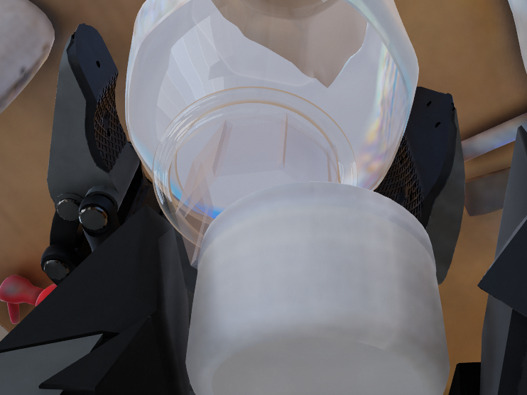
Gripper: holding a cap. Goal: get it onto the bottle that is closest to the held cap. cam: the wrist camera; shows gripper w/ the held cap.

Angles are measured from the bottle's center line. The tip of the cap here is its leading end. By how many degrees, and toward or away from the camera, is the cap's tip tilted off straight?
12 degrees, toward the camera.
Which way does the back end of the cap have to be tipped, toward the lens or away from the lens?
Toward the lens
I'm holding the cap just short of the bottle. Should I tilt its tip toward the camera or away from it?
Away from the camera.
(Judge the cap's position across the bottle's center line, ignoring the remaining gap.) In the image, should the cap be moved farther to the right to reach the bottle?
No
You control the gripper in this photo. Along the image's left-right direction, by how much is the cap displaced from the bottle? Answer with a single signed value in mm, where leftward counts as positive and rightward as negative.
-7.3 mm
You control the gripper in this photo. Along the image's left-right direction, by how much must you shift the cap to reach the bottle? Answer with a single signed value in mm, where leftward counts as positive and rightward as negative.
+7.3 mm
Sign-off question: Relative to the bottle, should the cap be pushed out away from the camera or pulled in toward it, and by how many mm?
Out away from the camera, 0.8 mm
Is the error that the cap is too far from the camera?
No
